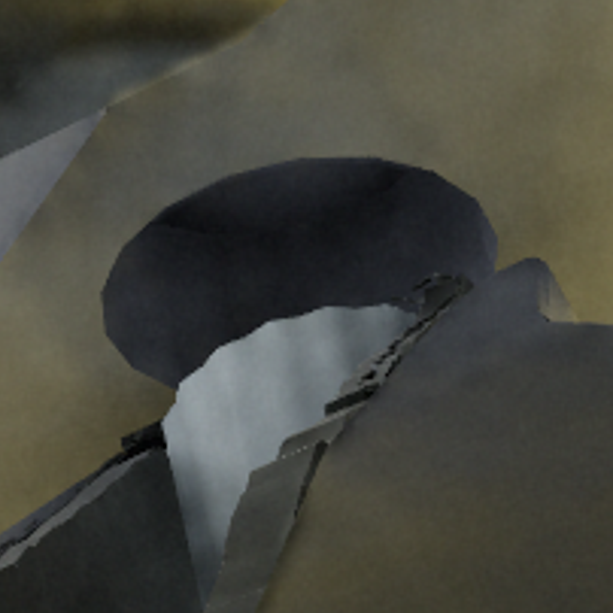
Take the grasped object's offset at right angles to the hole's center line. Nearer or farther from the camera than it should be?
farther
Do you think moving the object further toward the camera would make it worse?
No
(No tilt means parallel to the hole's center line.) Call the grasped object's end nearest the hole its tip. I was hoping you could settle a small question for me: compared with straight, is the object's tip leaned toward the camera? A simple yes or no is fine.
No
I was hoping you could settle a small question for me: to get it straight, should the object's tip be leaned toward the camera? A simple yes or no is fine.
Yes
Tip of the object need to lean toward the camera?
Yes
